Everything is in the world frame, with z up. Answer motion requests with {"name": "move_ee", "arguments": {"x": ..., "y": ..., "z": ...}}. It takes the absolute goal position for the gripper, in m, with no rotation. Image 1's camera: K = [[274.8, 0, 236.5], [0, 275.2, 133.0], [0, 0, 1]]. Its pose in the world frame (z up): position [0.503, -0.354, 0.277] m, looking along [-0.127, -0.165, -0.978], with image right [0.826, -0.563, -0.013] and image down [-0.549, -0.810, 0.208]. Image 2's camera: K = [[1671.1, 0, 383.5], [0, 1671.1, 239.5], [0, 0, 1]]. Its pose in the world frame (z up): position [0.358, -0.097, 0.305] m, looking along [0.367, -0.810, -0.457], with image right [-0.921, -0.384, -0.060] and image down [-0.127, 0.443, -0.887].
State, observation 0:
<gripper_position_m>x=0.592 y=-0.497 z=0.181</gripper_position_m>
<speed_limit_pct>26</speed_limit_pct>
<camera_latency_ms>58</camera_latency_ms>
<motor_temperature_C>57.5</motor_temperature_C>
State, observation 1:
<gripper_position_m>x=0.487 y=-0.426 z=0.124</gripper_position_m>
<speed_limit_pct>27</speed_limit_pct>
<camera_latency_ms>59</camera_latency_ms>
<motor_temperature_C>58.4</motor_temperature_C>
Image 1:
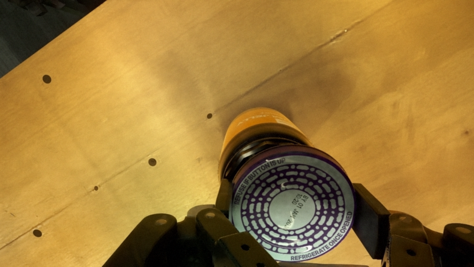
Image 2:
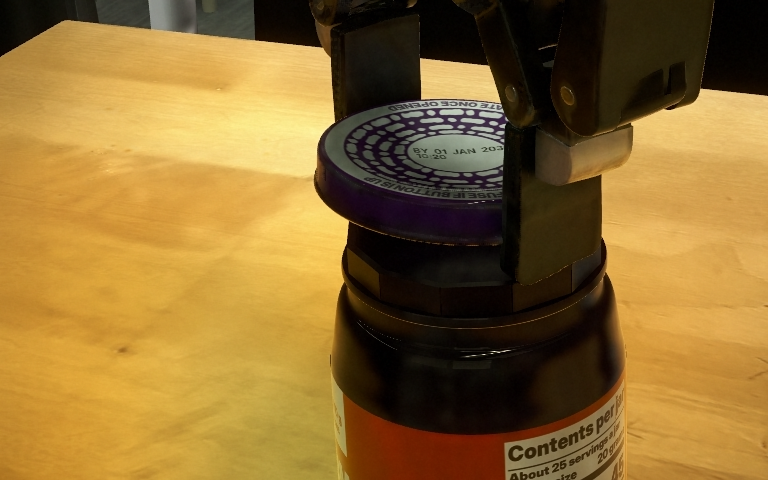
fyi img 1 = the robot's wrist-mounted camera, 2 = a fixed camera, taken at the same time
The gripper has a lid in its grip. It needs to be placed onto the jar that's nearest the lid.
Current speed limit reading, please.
27%
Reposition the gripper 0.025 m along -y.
{"name": "move_ee", "arguments": {"x": 0.487, "y": -0.451, "z": 0.124}}
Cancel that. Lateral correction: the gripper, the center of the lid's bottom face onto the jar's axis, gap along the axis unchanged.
{"name": "move_ee", "arguments": {"x": 0.482, "y": -0.421, "z": 0.124}}
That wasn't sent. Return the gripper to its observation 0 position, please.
{"name": "move_ee", "arguments": {"x": 0.592, "y": -0.497, "z": 0.181}}
